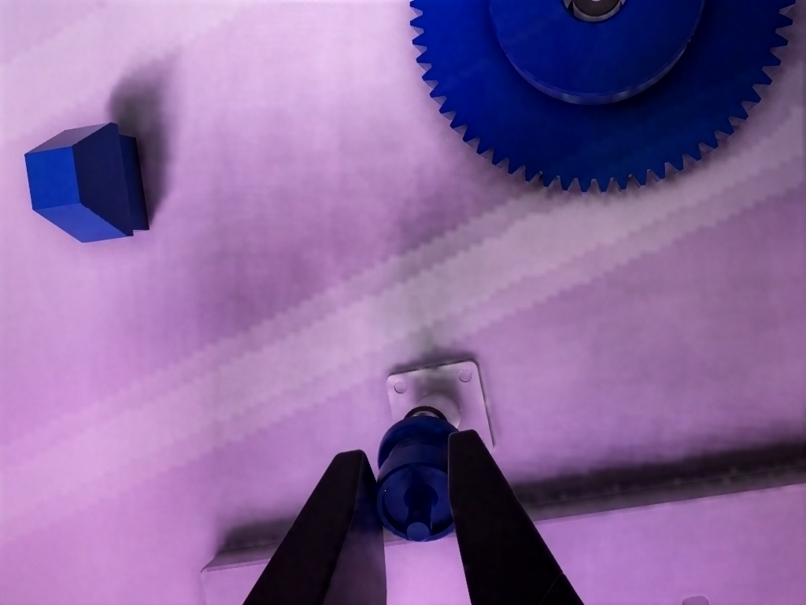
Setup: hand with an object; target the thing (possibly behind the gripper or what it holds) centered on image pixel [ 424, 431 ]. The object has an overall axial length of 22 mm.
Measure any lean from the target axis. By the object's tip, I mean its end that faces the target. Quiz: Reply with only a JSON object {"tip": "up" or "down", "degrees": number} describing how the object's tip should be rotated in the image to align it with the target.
{"tip": "down", "degrees": 15.4}
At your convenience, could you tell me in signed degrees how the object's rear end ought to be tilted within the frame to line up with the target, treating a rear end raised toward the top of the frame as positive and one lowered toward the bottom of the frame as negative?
+15.4°
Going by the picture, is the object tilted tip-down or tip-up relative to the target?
tip-up
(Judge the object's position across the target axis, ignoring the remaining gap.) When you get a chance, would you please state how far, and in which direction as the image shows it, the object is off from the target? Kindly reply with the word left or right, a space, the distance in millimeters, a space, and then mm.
right 1.3 mm
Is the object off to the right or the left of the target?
It's off to the right.
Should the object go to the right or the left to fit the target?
It should go to the left.
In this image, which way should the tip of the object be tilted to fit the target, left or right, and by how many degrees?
Right, 7.8 degrees
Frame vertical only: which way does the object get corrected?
Toward the top
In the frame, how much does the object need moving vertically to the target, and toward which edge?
2.0 mm, toward the top edge
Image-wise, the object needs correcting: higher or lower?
Higher
